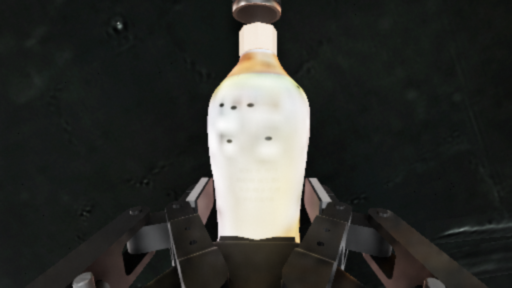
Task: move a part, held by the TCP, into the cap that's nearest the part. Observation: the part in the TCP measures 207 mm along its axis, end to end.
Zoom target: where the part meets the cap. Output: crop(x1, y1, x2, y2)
crop(130, 0, 360, 230)
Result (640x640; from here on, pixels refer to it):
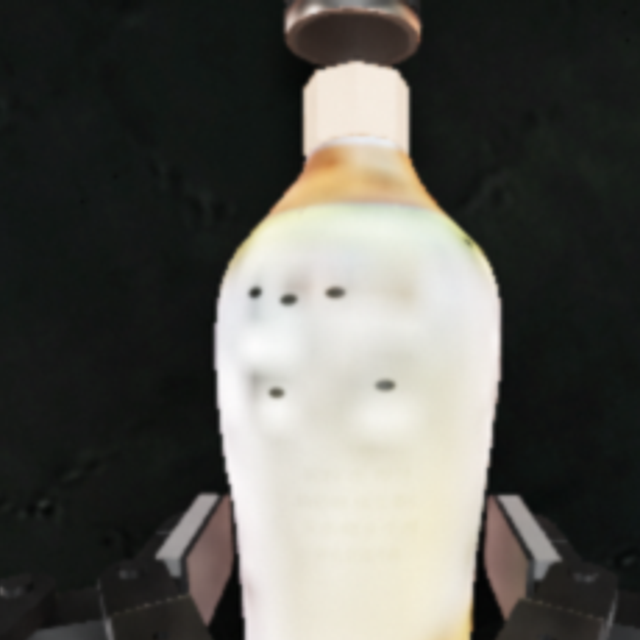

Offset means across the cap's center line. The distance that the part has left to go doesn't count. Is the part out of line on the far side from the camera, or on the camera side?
On the far side from the camera, 4.8 mm.

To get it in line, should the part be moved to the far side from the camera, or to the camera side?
To the camera side, 4.8 mm.

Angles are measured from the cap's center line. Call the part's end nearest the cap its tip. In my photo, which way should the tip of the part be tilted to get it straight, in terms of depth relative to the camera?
Toward the camera

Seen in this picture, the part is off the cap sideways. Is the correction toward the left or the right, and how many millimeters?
Toward the left, 1.0 mm

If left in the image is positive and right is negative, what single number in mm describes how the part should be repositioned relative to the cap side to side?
+1.0 mm

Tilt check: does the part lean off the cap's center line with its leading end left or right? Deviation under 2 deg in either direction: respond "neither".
neither
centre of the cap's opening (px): (352, 41)
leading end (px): (356, 88)
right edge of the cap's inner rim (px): (410, 43)
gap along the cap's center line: 8.4 mm
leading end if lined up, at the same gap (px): (352, 81)
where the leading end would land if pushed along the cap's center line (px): (357, 51)
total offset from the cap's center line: 5.0 mm
